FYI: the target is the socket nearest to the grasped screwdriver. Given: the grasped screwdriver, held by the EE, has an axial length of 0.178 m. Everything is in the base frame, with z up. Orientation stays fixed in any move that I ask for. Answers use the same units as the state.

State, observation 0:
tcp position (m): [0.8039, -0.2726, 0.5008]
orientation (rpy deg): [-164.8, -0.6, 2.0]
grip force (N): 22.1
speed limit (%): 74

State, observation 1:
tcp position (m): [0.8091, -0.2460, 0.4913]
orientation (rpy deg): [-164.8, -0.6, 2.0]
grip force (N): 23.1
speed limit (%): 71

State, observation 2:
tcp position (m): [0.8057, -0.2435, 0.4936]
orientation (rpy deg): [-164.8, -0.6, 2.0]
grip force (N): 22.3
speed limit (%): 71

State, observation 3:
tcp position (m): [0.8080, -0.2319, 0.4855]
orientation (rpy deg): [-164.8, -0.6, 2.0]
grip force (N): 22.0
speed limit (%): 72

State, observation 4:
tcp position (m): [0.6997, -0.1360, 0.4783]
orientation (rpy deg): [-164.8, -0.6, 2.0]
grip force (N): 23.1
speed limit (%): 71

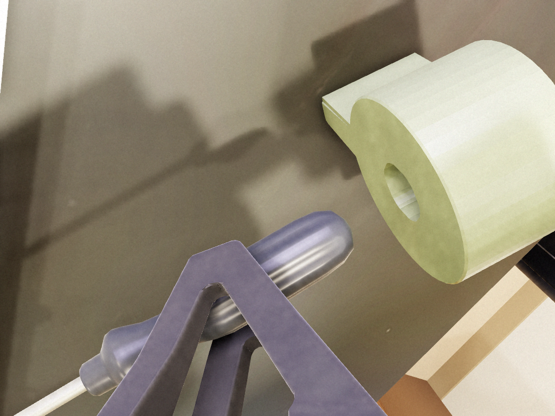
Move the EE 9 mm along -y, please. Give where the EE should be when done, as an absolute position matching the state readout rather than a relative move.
[0.6997, -0.1450, 0.4783]
